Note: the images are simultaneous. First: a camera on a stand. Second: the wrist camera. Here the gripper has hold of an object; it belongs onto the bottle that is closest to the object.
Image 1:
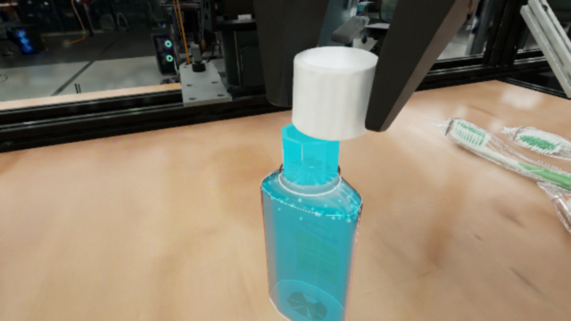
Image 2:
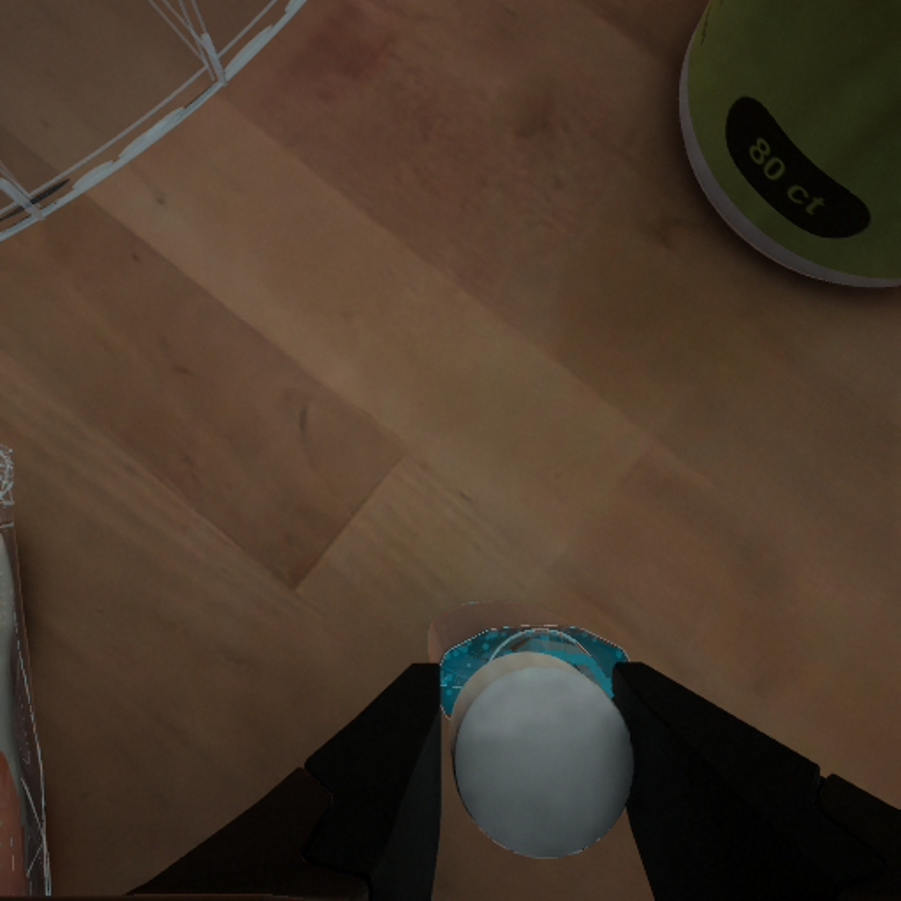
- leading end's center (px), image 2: (528, 734)
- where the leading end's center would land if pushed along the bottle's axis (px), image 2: (524, 728)
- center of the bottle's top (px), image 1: (310, 131)
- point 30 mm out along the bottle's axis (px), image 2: (615, 767)

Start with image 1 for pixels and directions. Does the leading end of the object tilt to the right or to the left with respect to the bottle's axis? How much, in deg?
left, 1.0 degrees

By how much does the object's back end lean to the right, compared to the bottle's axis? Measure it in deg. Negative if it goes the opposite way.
1.0
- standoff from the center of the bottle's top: 4 mm
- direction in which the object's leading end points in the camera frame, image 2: [0.00, 0.21, 0.98]
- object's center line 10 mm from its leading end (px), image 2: (536, 747)
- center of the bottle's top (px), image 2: (560, 708)
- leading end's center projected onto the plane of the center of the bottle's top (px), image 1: (330, 132)

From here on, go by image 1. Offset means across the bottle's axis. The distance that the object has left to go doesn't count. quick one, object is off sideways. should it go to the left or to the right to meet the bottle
to the left

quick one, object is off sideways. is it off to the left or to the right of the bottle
to the right
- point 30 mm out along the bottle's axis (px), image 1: (311, 22)
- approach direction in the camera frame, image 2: [-0.05, 0.14, 0.99]
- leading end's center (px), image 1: (331, 120)

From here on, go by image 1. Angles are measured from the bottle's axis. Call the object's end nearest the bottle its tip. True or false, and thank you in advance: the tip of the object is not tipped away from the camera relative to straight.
False

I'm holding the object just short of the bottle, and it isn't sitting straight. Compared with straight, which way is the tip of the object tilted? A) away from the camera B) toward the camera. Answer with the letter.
A

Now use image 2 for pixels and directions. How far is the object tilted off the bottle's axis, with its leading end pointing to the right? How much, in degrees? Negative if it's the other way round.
3.0

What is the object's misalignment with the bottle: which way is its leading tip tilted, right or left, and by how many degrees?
Right, 3.0 degrees
